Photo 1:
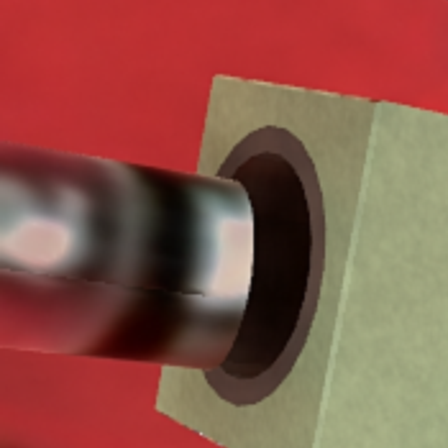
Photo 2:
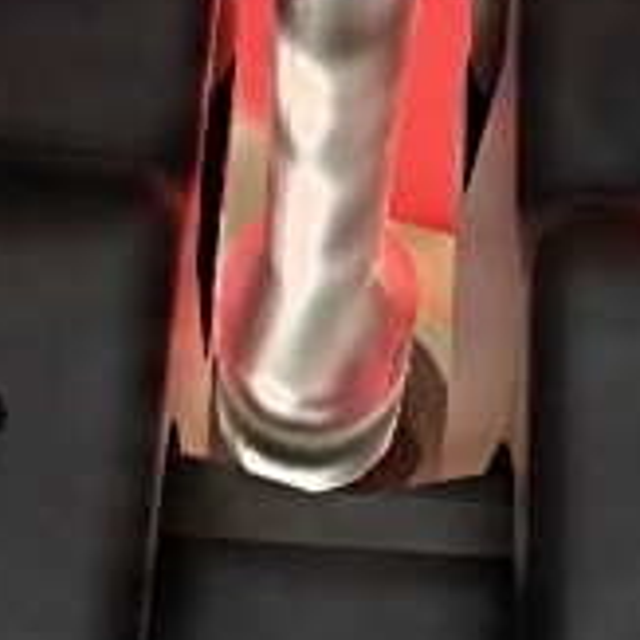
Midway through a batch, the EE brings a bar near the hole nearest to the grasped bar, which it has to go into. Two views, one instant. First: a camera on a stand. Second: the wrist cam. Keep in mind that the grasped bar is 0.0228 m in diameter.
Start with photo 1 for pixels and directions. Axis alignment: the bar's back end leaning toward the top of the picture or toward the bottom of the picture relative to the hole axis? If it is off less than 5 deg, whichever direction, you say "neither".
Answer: neither
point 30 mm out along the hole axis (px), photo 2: [310, 335]
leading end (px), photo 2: [308, 406]
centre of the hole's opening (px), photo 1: [253, 265]
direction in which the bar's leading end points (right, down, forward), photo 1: [0.84, 0.12, 0.53]
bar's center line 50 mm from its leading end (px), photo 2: [328, 183]
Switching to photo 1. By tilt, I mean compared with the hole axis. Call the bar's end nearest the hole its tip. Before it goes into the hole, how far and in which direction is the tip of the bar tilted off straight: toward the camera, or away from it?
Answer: 9° toward the camera
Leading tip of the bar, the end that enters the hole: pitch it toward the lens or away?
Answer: Away
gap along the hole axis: 4.2 mm
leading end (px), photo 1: [220, 274]
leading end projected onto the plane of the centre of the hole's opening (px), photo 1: [252, 279]
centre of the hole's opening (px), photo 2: [321, 421]
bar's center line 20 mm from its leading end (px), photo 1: [48, 250]
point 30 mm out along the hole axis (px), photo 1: [5, 231]
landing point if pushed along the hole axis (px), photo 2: [309, 416]
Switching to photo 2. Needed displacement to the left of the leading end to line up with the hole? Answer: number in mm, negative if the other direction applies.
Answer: -1.5
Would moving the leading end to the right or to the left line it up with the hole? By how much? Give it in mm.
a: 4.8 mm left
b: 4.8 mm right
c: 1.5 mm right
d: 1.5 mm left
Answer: c
